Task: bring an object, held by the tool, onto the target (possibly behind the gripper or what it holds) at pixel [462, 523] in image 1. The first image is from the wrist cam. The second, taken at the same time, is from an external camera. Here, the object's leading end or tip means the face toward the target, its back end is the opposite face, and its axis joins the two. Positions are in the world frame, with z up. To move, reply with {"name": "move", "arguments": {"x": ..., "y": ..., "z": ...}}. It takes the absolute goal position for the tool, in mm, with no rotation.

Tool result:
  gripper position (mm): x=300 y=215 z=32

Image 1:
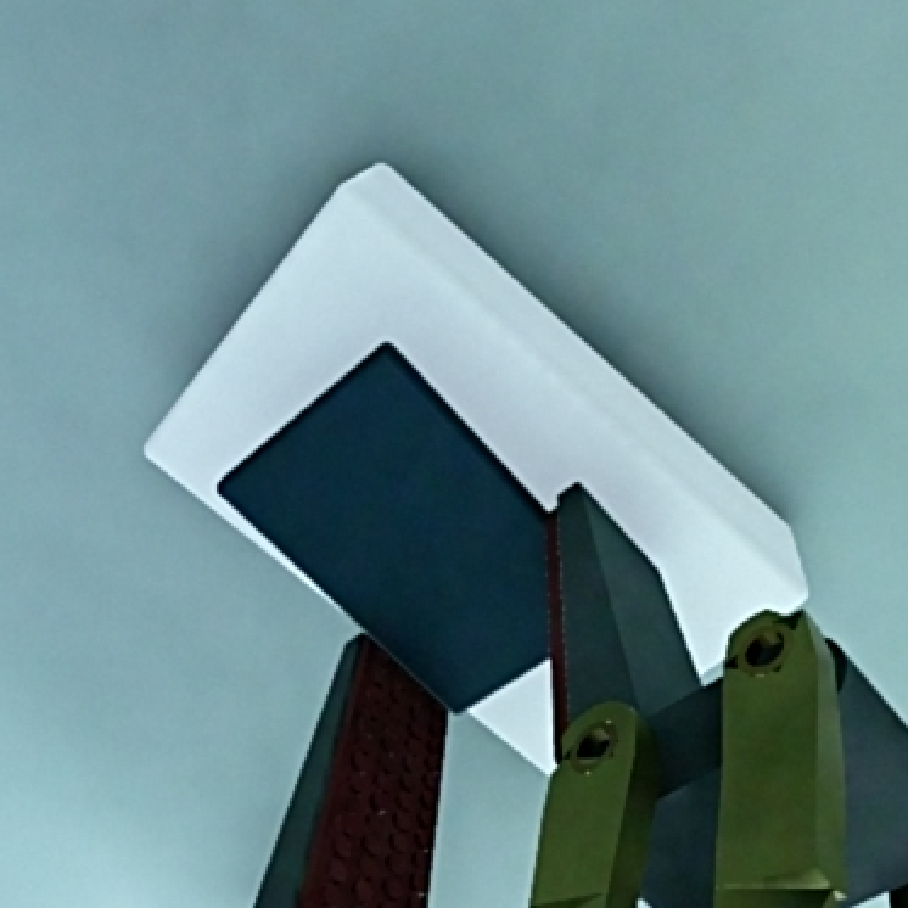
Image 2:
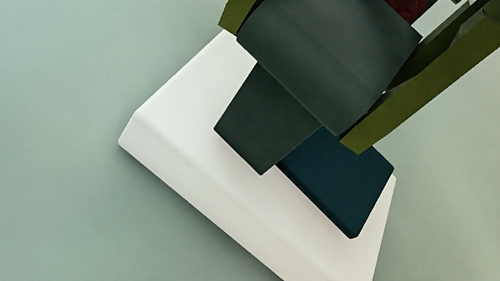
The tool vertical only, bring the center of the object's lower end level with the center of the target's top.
{"name": "move", "arguments": {"x": 300, "y": 215, "z": 25}}
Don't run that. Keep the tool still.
{"name": "move", "arguments": {"x": 300, "y": 215, "z": 32}}
